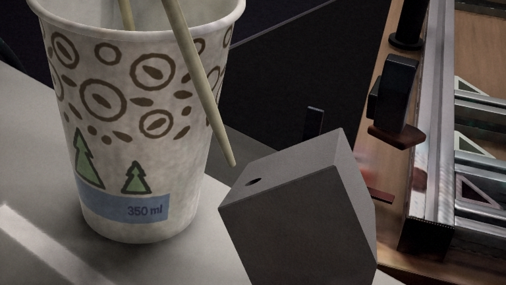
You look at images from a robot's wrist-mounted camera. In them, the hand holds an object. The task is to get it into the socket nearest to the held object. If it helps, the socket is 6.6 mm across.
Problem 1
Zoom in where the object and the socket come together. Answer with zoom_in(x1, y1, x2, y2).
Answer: zoom_in(180, 90, 300, 210)
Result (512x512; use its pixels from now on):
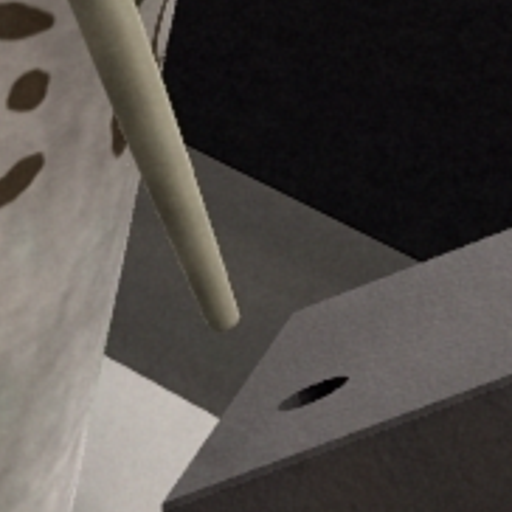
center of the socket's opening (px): (312, 393)
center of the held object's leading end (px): (225, 326)
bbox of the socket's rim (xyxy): [276, 376, 348, 411]
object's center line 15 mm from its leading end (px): (163, 159)
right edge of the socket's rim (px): (348, 377)
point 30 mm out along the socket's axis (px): (166, 65)
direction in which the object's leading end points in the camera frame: [0.33, 0.91, 0.26]
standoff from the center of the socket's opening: 9 mm
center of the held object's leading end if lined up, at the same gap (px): (271, 301)
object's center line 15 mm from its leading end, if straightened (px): (151, 160)
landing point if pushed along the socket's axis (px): (267, 419)

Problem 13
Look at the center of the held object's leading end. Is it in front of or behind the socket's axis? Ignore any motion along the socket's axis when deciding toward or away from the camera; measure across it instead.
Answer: in front

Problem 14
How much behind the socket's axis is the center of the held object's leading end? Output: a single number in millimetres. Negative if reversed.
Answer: -2

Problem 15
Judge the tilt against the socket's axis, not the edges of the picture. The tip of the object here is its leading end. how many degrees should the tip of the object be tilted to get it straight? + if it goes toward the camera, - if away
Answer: +7°
